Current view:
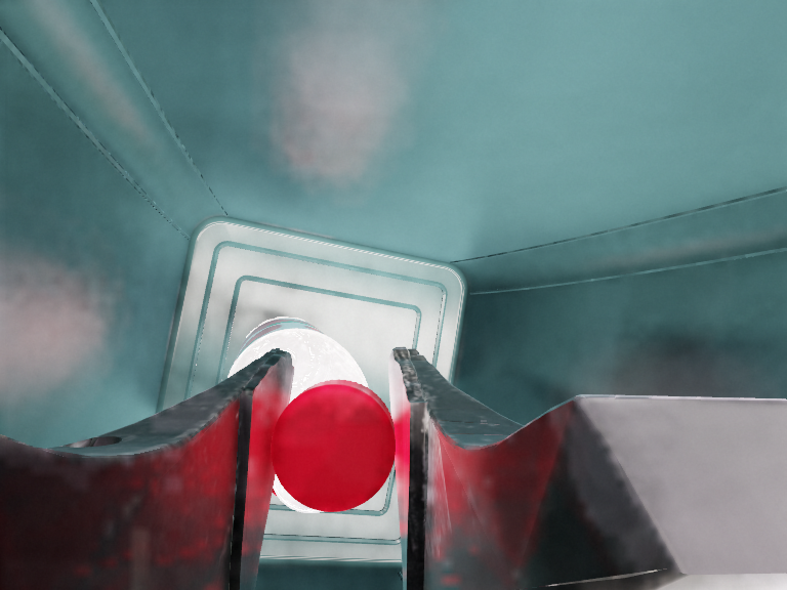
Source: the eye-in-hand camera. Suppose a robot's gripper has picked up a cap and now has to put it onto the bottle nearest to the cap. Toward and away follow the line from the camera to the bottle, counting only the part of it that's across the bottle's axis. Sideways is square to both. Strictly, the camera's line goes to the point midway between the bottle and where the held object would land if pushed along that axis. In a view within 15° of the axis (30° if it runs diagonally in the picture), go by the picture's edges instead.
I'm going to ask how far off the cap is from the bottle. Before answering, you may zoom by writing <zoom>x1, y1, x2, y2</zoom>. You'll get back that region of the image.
<zoom>240, 330, 480, 570</zoom>
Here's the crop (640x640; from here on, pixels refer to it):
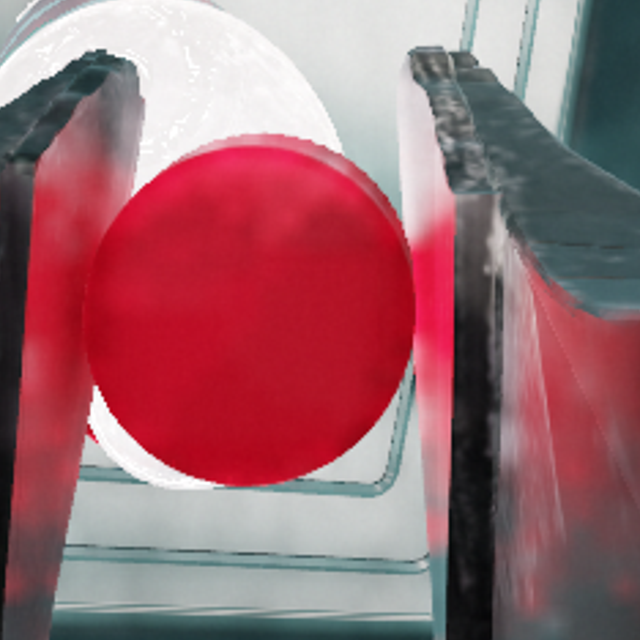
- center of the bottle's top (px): (202, 374)
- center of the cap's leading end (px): (261, 287)
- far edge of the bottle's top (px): (243, 480)
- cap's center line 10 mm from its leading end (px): (251, 309)
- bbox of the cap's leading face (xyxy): [106, 132, 415, 446]
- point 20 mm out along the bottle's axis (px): (225, 454)
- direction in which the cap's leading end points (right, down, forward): [-0.02, 0.09, 1.00]
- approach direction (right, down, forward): [-0.26, 0.00, 0.97]
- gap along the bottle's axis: 5.7 mm
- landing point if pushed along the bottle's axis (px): (253, 272)
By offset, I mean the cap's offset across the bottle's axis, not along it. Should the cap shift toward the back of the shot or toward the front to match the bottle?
Toward the back
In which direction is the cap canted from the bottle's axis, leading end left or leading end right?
right
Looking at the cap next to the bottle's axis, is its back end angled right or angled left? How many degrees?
11° left
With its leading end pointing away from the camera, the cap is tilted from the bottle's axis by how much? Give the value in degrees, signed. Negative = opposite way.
10
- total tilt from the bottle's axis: 15°
